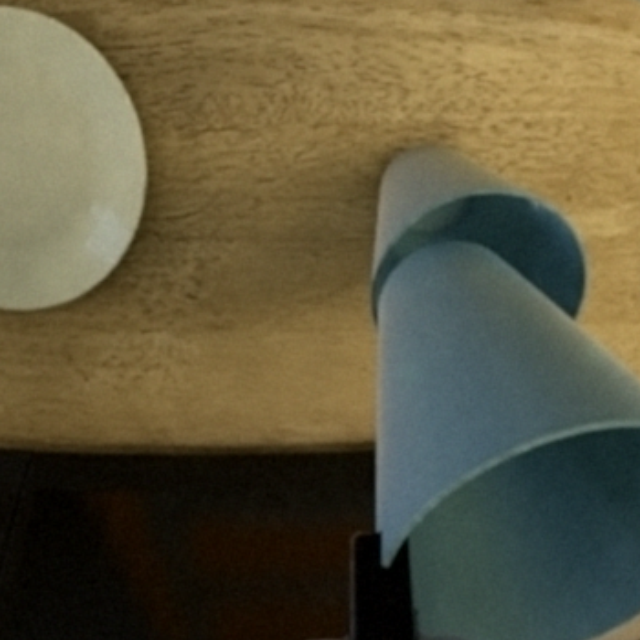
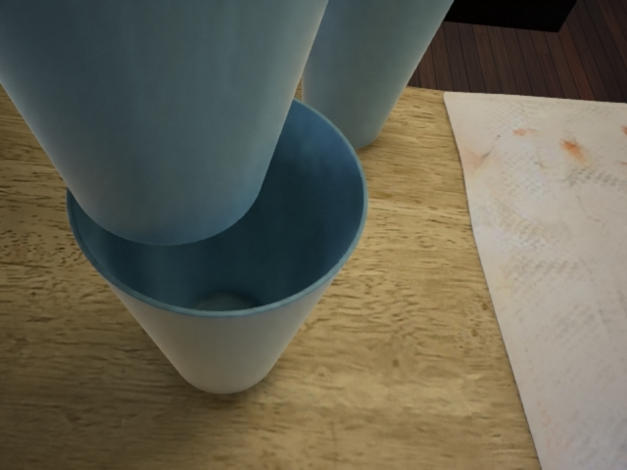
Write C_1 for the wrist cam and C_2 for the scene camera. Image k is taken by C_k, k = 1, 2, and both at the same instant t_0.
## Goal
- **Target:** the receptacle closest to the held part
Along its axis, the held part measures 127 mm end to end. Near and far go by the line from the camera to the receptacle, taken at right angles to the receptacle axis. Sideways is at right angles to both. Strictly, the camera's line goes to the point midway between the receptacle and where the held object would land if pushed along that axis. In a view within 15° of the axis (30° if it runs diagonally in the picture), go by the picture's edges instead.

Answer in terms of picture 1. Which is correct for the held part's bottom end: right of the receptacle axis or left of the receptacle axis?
left
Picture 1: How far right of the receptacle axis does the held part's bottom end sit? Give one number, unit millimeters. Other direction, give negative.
-13.9
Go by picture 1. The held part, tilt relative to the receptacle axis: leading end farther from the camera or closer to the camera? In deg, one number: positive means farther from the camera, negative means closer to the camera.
-1
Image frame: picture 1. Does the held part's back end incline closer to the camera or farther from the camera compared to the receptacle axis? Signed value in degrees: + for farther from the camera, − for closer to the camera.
+1
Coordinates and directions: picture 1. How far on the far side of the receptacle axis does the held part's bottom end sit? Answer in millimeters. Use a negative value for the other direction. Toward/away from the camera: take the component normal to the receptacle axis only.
-6.0
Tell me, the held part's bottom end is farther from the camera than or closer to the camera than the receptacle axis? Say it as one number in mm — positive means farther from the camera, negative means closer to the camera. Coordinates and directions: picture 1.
-6.0
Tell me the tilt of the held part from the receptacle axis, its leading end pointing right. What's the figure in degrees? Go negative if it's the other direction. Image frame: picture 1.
-1
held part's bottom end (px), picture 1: (447, 302)
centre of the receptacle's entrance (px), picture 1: (483, 295)
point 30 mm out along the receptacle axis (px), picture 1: (504, 336)
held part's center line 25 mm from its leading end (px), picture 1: (462, 337)
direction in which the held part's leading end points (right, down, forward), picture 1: [-0.19, -0.48, 0.86]
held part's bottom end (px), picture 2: (170, 171)
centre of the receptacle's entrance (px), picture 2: (223, 180)
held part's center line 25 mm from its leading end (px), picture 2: (163, 107)
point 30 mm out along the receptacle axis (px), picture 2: (222, 105)
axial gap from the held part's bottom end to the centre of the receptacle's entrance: 3.1 mm
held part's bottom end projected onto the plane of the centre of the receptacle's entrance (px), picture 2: (171, 177)
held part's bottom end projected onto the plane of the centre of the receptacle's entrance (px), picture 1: (445, 298)
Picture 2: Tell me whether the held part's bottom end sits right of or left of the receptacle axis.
left
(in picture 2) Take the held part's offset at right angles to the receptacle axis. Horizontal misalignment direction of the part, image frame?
left
